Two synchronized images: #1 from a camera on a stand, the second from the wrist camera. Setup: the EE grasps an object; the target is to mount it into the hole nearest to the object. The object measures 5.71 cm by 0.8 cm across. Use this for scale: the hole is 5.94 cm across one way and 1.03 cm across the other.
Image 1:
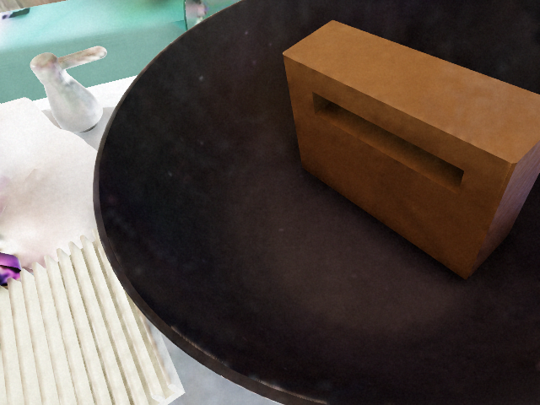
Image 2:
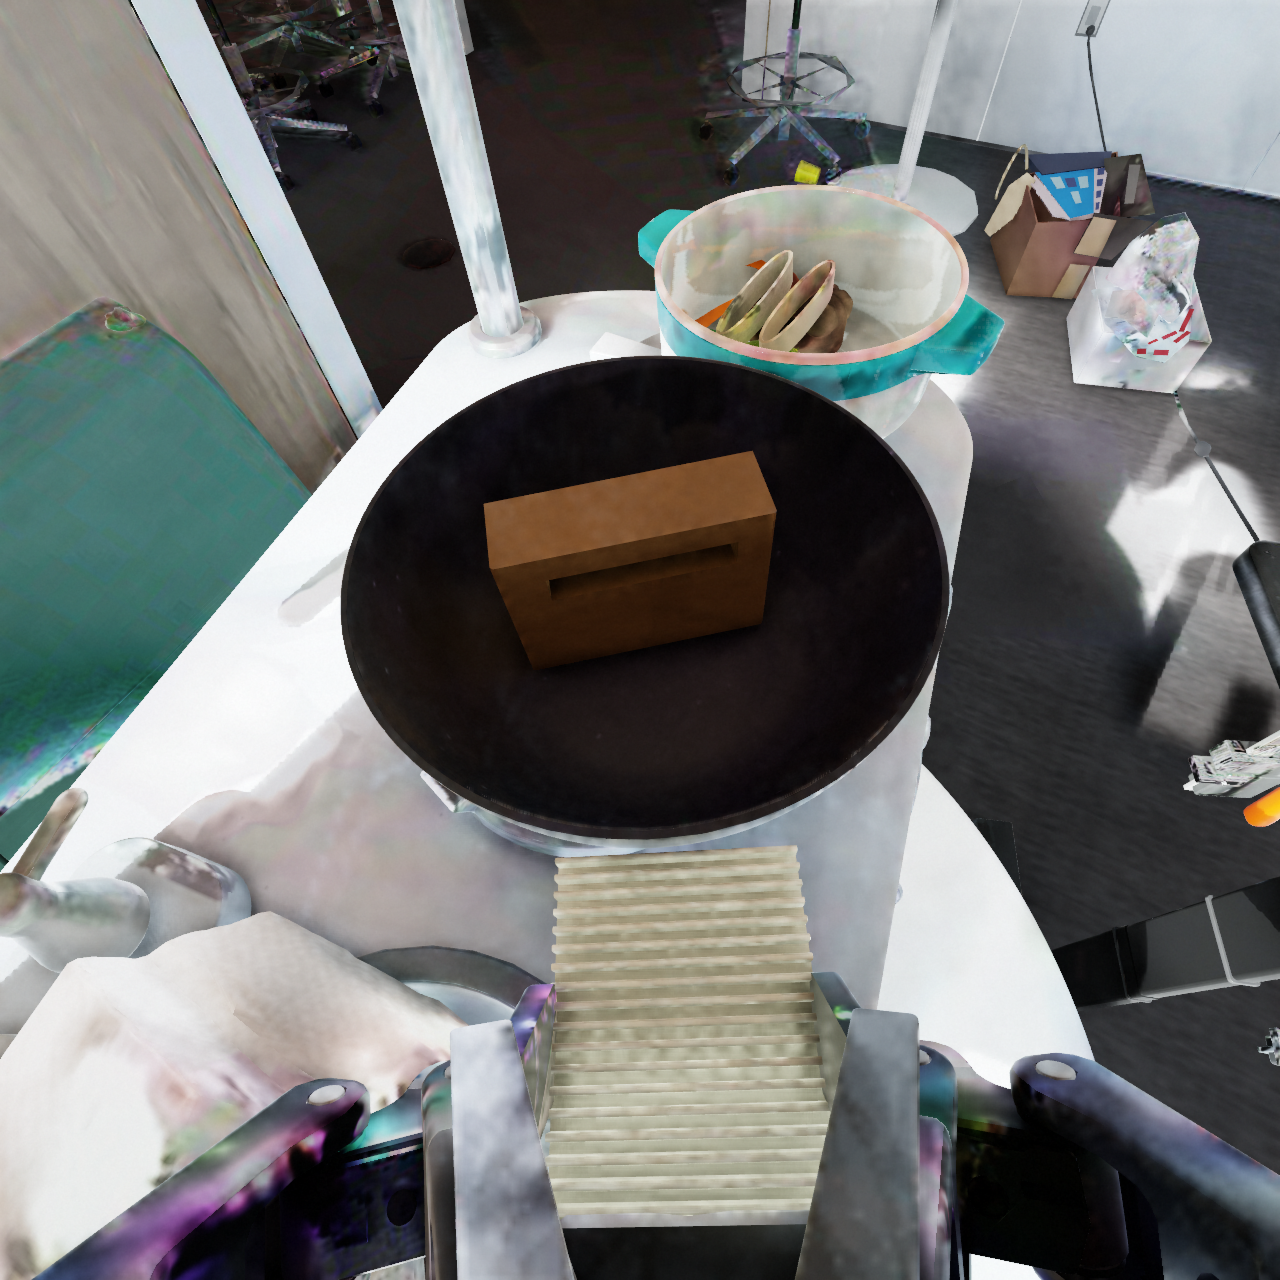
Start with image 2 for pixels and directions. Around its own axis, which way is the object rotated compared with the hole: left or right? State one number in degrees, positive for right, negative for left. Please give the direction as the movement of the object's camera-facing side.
-1
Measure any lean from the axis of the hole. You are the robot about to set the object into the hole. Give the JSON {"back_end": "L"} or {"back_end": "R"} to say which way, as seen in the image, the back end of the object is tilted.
{"back_end": "L"}
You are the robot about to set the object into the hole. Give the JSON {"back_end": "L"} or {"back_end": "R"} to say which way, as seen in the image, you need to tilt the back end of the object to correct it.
{"back_end": "R"}
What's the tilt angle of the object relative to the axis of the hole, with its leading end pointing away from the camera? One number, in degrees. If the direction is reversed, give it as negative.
0
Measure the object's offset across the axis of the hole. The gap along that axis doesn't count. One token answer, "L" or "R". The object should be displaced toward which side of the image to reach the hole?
R
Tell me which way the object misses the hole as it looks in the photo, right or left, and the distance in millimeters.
Left, 9.0 millimeters
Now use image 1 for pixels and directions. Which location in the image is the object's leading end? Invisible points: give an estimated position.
[140, 295]
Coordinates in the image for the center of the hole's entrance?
[377, 137]
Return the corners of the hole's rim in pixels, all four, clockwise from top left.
[312, 91], [464, 170], [457, 194], [314, 114]
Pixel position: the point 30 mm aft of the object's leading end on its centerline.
[35, 359]
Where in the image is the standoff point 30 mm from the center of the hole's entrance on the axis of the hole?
[311, 192]
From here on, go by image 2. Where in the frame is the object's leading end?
[675, 855]
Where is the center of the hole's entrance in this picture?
[643, 571]
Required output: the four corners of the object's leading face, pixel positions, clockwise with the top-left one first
[554, 857], [797, 844], [793, 853], [561, 865]
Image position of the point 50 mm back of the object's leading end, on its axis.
[688, 1106]
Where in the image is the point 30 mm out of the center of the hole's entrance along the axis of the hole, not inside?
[663, 653]
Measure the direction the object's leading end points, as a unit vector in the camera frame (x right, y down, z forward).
[-0.03, -0.85, 0.52]
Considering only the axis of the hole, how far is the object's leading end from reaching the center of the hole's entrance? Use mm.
86.1 mm
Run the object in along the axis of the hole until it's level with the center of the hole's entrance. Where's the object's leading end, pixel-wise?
[614, 576]
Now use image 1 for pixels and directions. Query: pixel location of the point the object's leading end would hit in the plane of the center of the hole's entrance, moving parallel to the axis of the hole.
[356, 125]
